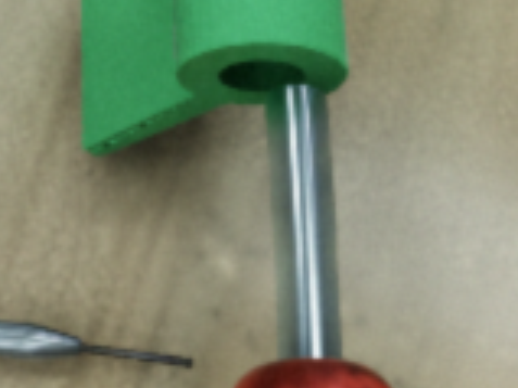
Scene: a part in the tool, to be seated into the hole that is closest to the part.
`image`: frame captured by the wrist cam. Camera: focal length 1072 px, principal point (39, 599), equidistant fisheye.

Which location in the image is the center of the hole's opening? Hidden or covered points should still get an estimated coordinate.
(261, 76)
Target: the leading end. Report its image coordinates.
(295, 97)
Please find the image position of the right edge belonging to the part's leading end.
(327, 96)
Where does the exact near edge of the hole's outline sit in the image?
(260, 59)
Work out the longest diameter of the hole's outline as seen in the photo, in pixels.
88
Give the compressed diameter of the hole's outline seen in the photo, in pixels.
32
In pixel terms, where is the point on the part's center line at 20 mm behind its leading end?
(303, 203)
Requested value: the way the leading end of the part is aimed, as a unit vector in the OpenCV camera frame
[0.00, -1.00, 0.02]
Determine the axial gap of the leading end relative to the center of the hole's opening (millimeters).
1.6
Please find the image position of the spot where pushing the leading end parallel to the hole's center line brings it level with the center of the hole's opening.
(295, 89)
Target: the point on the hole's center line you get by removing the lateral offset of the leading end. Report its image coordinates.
(262, 85)
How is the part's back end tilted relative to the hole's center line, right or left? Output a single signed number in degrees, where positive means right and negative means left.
1
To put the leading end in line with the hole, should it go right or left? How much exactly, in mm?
5.5 mm left
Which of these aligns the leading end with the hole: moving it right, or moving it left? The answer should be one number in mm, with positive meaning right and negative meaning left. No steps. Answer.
-5.5
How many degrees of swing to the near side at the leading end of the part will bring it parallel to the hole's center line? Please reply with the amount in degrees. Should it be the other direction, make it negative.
7
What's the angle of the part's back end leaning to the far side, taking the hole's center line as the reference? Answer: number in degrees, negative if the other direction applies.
-7
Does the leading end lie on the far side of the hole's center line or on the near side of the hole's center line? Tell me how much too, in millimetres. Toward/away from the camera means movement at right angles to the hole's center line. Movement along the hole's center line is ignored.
6.3 mm to the far side
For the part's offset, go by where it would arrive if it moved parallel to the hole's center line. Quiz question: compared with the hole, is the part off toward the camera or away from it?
Away from it
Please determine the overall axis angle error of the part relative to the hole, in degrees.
7
